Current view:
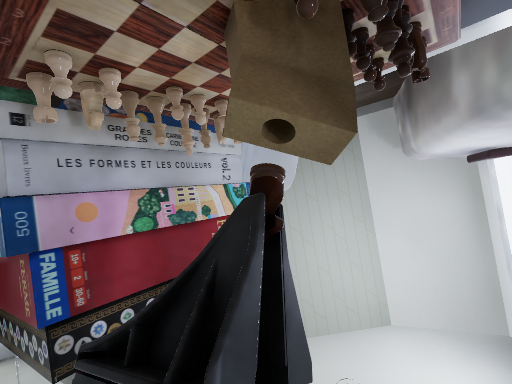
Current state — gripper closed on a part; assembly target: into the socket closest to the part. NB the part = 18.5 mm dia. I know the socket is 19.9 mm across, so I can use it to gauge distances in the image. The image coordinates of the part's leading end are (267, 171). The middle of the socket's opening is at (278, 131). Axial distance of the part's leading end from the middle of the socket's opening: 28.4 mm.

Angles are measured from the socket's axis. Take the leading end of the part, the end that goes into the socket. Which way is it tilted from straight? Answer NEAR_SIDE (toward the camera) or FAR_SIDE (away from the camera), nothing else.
NEAR_SIDE
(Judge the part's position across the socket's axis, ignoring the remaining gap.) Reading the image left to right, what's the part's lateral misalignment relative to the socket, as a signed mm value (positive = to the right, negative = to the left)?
-2.2 mm
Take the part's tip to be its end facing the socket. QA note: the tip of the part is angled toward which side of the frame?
Left
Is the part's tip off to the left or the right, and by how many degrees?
The left, 4.7°
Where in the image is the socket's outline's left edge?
(260, 129)
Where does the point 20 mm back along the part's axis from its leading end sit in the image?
(265, 208)
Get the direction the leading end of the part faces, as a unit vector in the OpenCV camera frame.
[0.07, -0.92, 0.40]
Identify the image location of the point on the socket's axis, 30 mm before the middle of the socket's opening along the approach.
(271, 174)
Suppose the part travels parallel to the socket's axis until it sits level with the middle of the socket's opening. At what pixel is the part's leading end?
(274, 131)
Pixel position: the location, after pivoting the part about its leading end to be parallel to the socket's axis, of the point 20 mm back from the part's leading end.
(262, 205)
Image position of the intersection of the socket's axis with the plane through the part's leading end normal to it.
(272, 172)
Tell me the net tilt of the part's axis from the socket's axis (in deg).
8.8°
